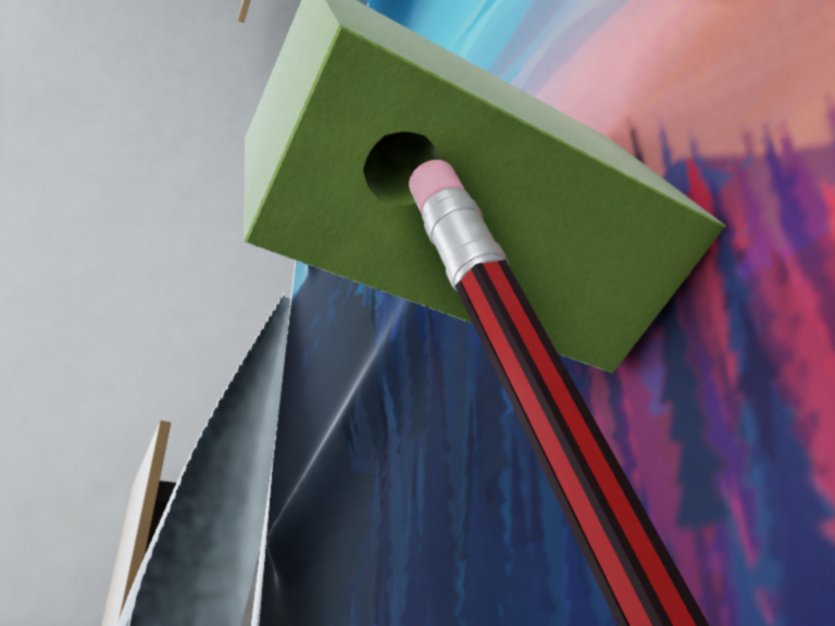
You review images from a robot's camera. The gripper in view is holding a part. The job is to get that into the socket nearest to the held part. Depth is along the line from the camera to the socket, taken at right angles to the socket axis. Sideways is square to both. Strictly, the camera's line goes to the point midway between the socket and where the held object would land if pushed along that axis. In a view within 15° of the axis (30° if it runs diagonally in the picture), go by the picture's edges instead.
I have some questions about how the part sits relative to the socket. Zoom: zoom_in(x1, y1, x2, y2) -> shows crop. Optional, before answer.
zoom_in(300, 90, 560, 350)
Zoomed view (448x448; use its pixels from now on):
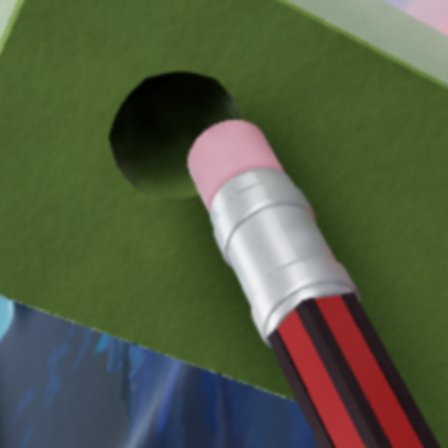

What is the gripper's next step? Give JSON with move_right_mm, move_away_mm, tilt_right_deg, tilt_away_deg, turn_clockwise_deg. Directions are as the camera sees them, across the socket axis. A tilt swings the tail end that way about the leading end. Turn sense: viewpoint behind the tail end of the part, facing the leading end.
{"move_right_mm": -3.0, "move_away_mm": -2.7, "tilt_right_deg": 2, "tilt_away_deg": -19, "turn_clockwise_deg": 0}

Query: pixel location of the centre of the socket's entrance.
[177, 137]

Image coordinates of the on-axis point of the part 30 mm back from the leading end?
[357, 407]

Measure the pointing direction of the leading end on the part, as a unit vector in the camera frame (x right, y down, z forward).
[-0.31, -0.74, 0.59]

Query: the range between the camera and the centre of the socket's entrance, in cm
10.6 cm

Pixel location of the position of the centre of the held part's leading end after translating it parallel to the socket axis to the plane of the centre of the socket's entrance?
[221, 144]

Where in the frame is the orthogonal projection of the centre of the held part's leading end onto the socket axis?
[179, 141]
